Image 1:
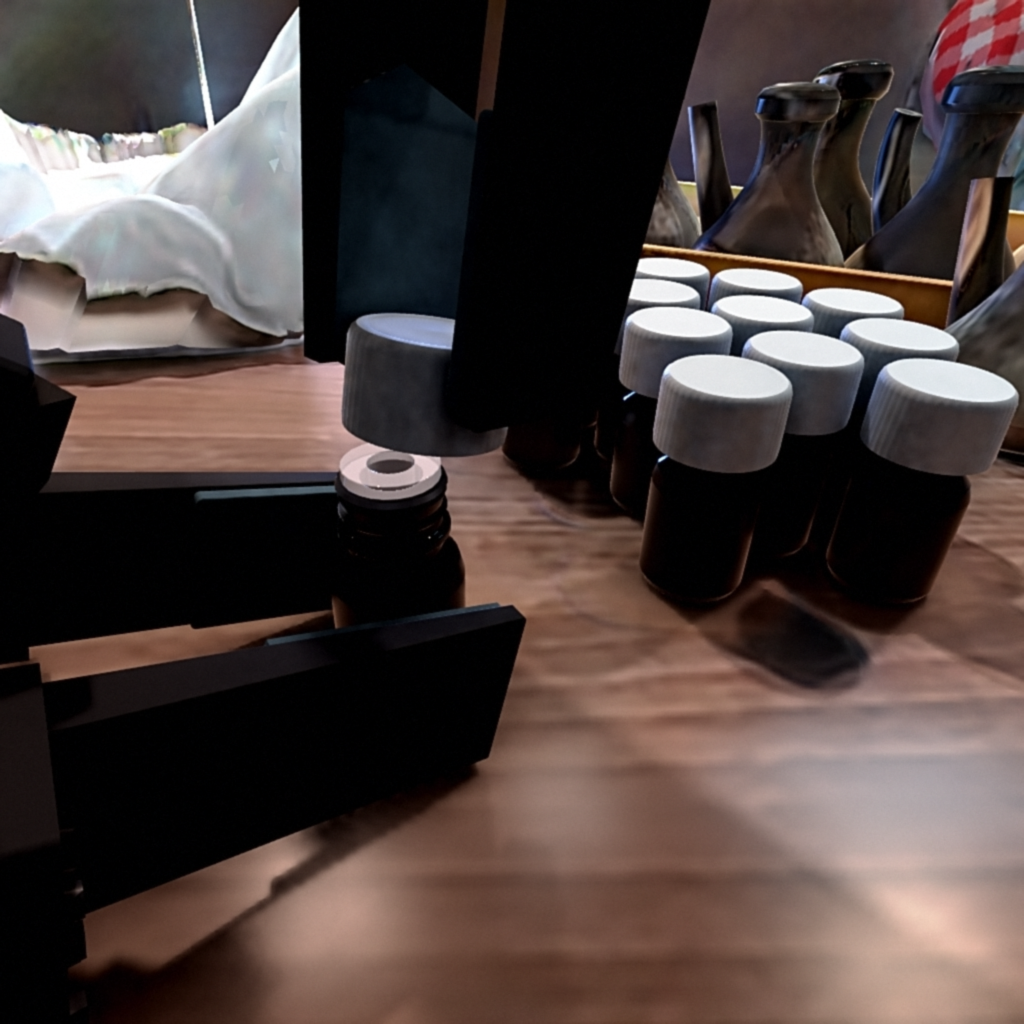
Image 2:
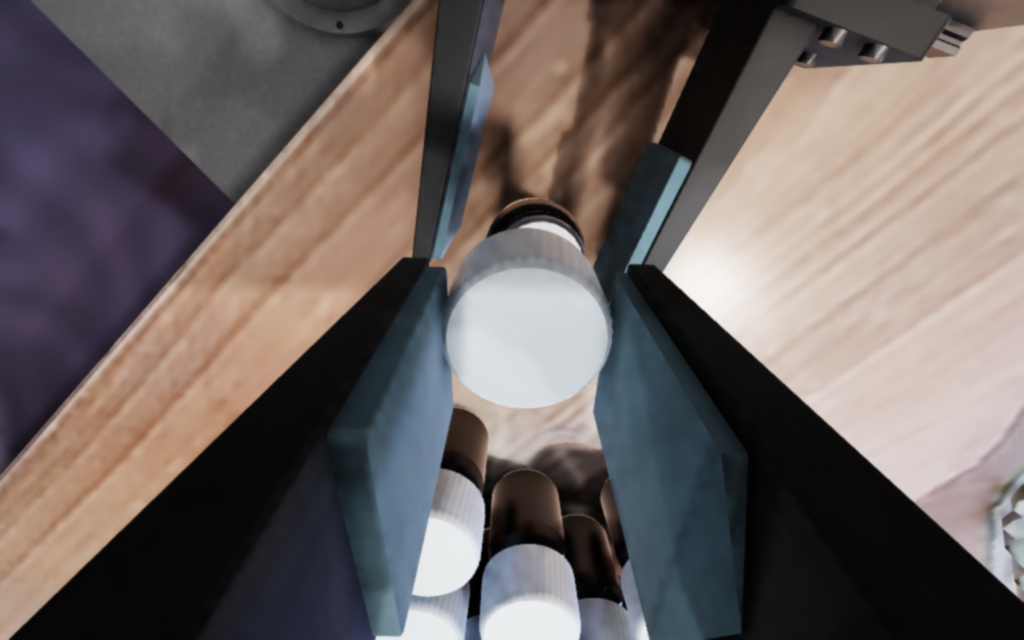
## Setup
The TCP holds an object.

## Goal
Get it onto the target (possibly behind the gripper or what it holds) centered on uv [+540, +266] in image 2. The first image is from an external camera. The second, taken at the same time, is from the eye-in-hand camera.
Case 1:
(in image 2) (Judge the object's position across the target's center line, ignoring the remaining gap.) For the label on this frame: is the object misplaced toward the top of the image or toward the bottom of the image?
Bottom
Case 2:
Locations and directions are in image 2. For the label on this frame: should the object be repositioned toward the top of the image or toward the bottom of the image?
Top
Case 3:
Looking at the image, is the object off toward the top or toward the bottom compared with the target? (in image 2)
It's off toward the bottom of the image.
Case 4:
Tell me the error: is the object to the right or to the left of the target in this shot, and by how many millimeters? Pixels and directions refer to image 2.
To the left, 3 millimeters
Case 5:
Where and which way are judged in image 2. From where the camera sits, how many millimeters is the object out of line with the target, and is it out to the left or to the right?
3 mm, to the left
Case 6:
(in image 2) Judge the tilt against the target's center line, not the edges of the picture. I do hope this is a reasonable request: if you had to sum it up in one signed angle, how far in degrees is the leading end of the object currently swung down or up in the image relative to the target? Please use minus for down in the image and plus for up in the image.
+10°
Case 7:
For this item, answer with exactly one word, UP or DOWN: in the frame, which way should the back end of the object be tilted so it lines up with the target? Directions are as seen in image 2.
UP
